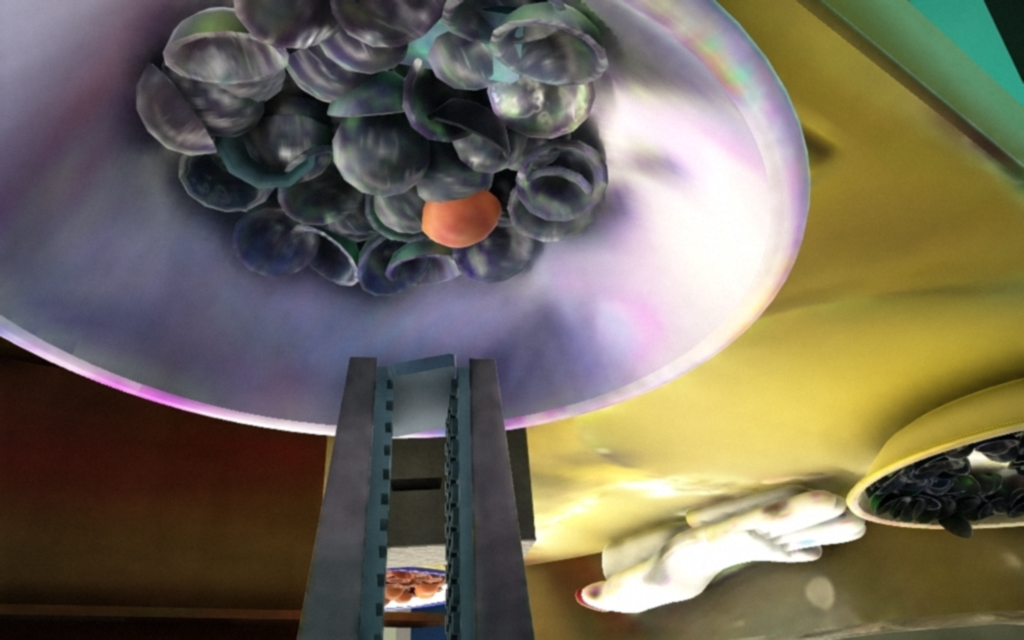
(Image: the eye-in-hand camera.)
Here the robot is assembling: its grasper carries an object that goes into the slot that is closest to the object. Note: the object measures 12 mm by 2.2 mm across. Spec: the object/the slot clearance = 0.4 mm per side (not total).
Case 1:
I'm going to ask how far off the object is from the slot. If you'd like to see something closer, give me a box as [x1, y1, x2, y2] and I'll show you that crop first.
[320, 330, 510, 520]
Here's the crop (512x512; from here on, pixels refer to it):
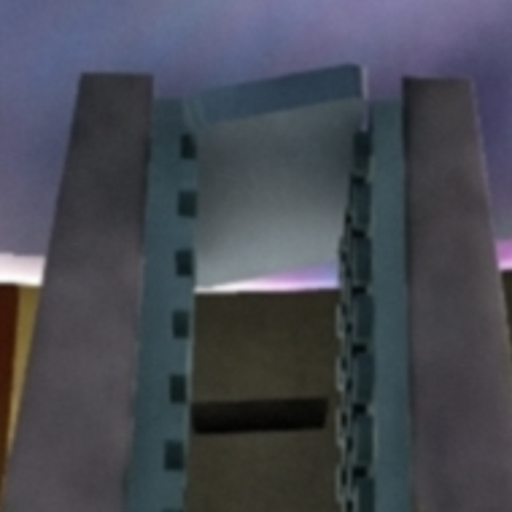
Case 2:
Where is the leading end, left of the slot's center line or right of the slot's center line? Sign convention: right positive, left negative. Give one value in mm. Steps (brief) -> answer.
Leading end at (263, 265), slot at (259, 415)
Gap along the axis ≈ 31.9 mm
Pushed straight in, it lands at (260, 381)
Its miss has a component of 0.3 px right
Scale that way ≈ 10.92 px/mm
Offset = 0.3 / 10.92 = 0.0 mm
So: 0.0
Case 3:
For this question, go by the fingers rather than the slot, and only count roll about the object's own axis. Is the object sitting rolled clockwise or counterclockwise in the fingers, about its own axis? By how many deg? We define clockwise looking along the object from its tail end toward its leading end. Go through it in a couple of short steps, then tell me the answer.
Across its leading end, its midline runs from (188, 280) to (336, 250)
Square in the fingers, that would run from (187, 263) to (337, 266)
So it's rolled about 13° counterclockwise
So: 13 degrees counterclockwise
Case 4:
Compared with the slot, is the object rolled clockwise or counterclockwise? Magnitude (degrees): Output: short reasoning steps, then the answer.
Across its leading end, its midline runs from (188, 280) to (336, 250)
Matched to the slot, that would run from (187, 267) to (337, 263)
So it's rolled about 11° counterclockwise
So: 11 degrees counterclockwise
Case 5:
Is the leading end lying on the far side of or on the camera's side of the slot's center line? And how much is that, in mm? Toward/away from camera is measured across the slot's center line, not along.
3.2 mm to the far side
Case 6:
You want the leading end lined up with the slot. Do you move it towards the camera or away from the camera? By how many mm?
3.2 mm towards
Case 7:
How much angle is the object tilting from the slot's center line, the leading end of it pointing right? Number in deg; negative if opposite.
-1
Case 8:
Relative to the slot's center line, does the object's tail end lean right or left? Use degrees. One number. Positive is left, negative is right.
-1
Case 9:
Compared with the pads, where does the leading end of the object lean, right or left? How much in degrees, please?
0 degrees
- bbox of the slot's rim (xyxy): [189, 397, 329, 434]
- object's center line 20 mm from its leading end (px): (272, 173)
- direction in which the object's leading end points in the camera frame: [-0.14, 0.45, 0.88]
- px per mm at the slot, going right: 11.0
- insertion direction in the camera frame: [-0.12, 0.46, 0.88]
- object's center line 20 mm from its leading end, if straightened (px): (265, 168)
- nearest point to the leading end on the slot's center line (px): (262, 304)
